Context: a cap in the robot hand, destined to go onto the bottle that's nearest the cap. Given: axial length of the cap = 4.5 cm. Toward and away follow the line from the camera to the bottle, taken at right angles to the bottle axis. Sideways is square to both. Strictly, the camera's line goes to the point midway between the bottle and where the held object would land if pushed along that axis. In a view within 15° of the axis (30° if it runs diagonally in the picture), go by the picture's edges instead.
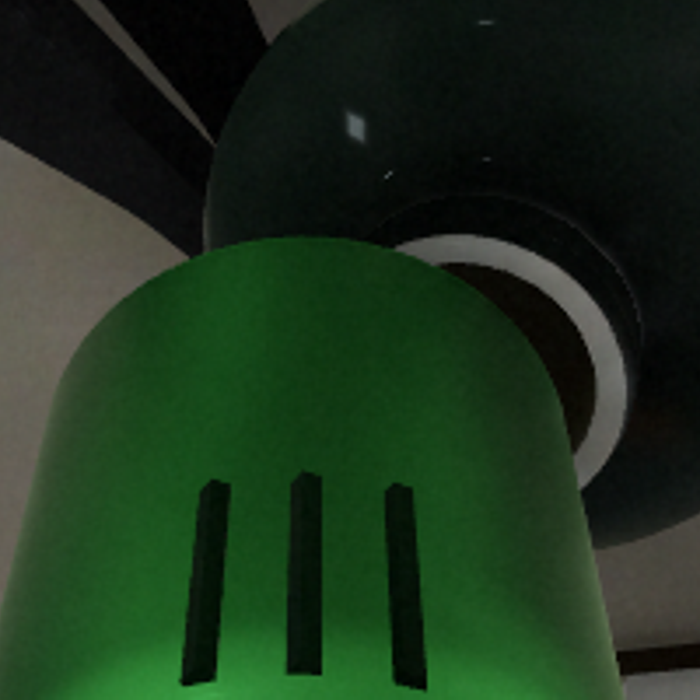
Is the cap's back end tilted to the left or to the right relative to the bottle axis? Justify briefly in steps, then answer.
Leading end at (306, 467)
20 mm back along its center line: (303, 654)
If it were straight, that would be at (223, 624)
The difference has a component of 85.0 px to the right
At about 16.67 px/mm, that's 85.0 / 16.67 = 5.1 mm
Its back end leans asin(5.1 / 20) = 15° that way, so its leading end points to the left
So: right
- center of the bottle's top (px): (465, 387)
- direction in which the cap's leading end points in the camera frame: [0.00, -0.40, 0.91]
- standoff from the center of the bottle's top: 21.1 mm
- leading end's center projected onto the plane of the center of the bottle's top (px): (371, 343)
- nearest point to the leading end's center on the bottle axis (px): (413, 519)
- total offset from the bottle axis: 8.2 mm
